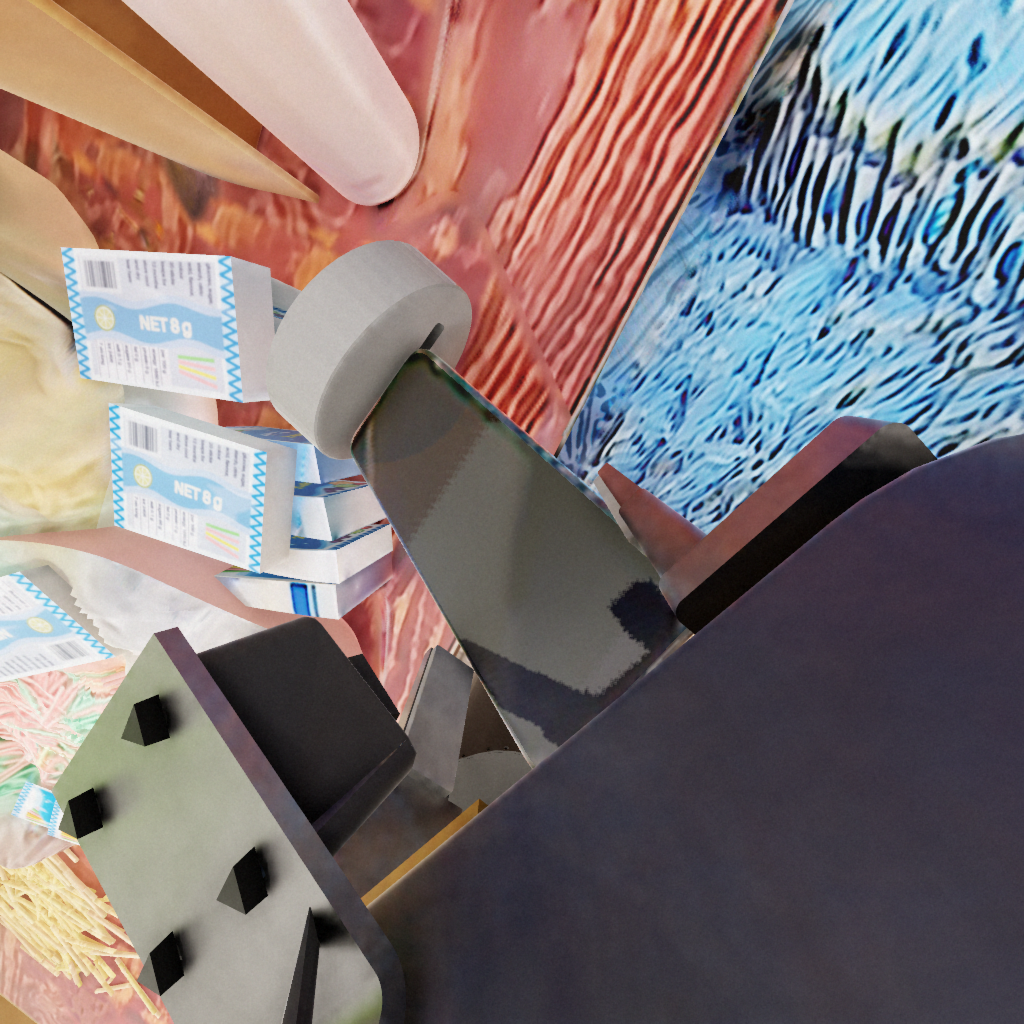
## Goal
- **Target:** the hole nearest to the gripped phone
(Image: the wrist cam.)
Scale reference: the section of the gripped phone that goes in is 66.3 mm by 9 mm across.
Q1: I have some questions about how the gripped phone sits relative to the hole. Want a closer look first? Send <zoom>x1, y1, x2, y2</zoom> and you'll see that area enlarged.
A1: <zoom>190, 280, 720, 810</zoom>
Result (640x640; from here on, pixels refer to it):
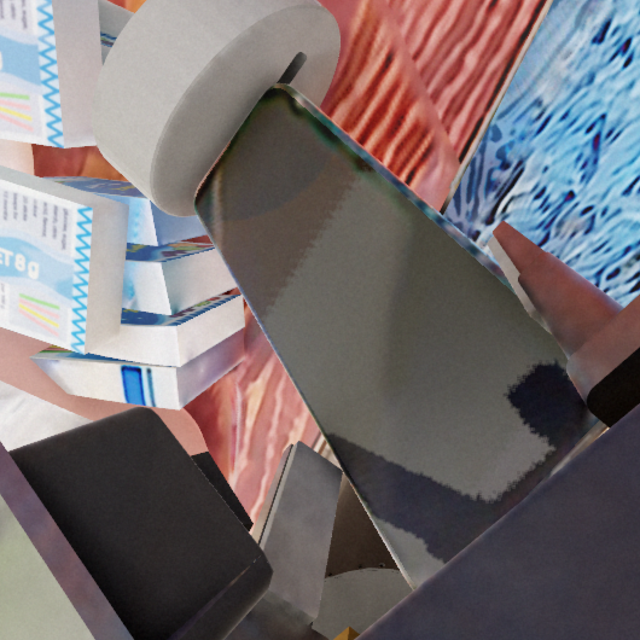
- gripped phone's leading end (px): [236, 143]
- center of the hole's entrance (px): [255, 122]
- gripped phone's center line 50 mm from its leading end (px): [300, 221]
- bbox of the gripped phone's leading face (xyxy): [191, 82, 283, 197]
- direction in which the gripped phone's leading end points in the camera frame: [-0.59, -0.68, 0.43]
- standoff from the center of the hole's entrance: 0.0016 m
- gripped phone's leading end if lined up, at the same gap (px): [258, 125]
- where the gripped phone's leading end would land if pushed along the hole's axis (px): [233, 140]
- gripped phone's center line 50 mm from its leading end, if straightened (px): [328, 225]
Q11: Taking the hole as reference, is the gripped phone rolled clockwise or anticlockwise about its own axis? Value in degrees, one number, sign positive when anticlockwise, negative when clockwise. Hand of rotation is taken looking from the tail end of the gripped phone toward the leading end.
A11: -1
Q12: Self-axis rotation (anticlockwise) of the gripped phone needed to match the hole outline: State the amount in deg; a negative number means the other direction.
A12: 1
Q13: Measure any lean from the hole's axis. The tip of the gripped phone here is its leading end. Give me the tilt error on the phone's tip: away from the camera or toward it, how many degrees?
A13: Away from the camera, 24°
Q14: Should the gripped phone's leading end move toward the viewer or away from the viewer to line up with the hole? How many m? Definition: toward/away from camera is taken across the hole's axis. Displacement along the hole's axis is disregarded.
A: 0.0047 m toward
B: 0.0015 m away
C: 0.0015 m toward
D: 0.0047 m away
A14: D
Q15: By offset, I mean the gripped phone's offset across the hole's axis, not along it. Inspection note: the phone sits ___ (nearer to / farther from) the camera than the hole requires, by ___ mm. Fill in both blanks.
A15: Nearer to, 4.7 mm
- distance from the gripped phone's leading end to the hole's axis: 0.0123 m
